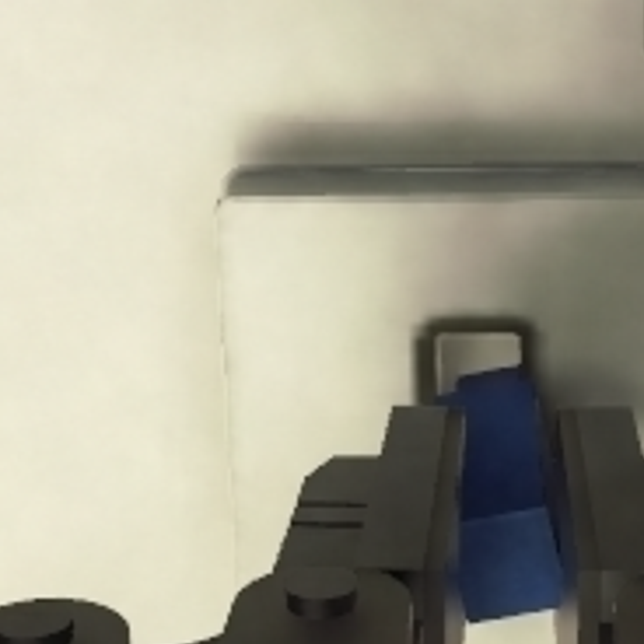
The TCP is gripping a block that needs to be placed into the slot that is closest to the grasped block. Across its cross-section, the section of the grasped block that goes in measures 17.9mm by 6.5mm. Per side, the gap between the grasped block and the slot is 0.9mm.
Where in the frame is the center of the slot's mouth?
(479, 429)

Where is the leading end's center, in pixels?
(508, 451)

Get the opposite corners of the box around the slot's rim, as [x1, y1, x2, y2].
[435, 336, 522, 520]

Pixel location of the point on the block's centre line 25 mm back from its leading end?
(507, 559)

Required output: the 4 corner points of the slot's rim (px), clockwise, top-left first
(435, 336), (522, 336), (522, 520), (438, 519)

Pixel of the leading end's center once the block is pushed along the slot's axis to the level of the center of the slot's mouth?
(508, 449)

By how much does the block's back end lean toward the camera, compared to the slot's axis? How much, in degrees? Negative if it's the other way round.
1

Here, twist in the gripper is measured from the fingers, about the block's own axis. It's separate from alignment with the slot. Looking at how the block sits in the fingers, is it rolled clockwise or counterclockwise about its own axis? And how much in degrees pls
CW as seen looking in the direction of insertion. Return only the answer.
Counterclockwise, 13°

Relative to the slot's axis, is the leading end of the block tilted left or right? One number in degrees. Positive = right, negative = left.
0

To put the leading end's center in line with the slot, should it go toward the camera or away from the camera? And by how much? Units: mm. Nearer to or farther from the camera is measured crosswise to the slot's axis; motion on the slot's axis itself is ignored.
Toward, 1.9 mm

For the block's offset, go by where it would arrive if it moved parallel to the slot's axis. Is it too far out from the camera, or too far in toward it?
Too far out from the camera, 1.9 mm.

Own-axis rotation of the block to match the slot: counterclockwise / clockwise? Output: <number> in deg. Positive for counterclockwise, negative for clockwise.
-13
